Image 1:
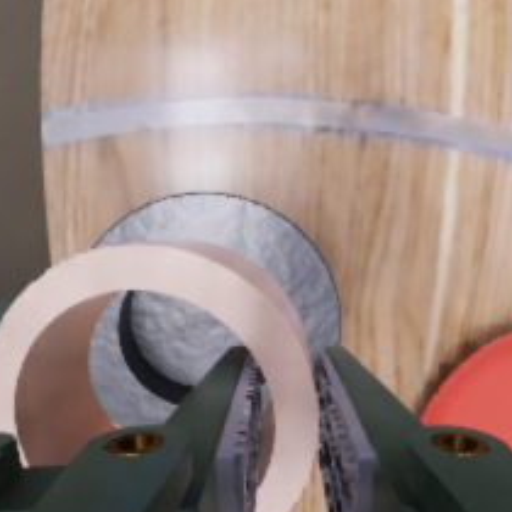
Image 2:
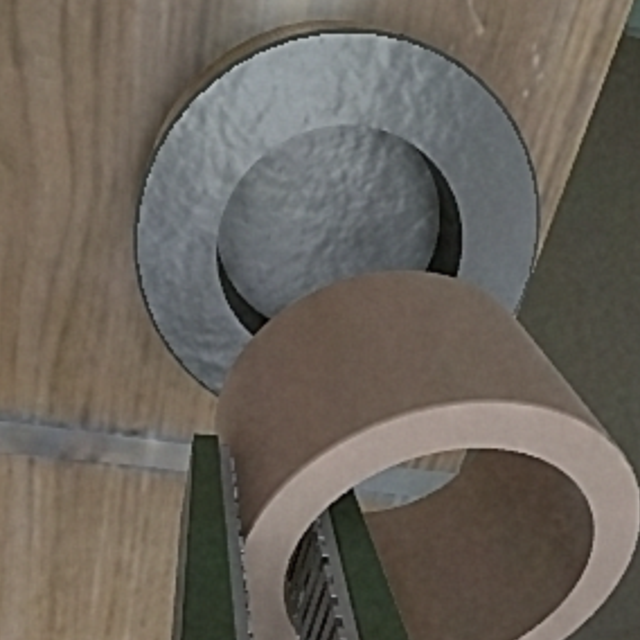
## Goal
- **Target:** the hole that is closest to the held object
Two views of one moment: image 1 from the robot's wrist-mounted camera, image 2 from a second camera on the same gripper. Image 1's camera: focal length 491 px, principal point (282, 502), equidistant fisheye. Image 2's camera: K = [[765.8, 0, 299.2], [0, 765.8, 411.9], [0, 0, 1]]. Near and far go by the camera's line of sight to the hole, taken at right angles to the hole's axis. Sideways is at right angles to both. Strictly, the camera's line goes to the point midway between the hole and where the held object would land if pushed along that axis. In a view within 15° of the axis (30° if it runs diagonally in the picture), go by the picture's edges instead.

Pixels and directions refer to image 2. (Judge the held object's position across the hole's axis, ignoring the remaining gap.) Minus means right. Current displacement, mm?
7.5 mm

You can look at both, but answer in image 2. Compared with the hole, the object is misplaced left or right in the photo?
Left

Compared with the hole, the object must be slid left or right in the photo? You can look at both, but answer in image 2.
Right

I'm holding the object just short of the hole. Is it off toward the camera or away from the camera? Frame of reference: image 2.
It's off away from the camera.

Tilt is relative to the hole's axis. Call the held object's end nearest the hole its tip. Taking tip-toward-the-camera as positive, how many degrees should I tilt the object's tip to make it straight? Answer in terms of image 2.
-6.1 degrees
